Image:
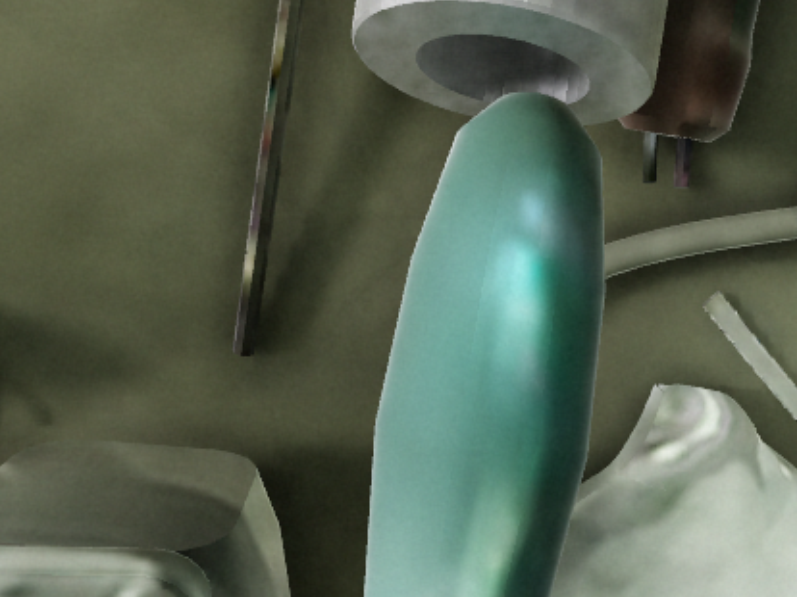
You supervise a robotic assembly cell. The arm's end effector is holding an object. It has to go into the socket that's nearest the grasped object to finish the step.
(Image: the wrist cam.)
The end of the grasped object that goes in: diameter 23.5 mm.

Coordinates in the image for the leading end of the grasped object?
(539, 106)
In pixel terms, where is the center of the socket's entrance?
(502, 75)
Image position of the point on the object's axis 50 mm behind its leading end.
(477, 443)
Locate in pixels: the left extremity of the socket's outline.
(415, 60)
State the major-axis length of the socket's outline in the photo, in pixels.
176 px
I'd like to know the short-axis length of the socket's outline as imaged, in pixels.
67 px
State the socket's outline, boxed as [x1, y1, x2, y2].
[415, 34, 589, 107]
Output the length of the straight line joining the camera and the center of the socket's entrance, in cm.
11.2 cm
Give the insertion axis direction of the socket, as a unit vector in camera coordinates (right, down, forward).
[0.15, -0.99, -0.02]
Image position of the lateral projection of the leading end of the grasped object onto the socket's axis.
(501, 85)
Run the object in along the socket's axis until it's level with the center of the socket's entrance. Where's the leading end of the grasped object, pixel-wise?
(540, 97)
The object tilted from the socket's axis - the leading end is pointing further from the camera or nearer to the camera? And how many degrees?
further, 10 degrees
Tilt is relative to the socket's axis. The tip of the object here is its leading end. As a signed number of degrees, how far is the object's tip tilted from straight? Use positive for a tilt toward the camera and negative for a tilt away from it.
-10°
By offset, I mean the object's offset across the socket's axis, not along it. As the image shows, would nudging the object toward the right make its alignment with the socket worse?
Yes
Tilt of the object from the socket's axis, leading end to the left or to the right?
right
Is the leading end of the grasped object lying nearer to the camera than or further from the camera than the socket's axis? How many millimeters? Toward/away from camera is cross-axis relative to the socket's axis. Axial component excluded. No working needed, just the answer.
further, 6.0 mm
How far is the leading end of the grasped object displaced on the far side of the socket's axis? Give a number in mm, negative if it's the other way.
+6.0
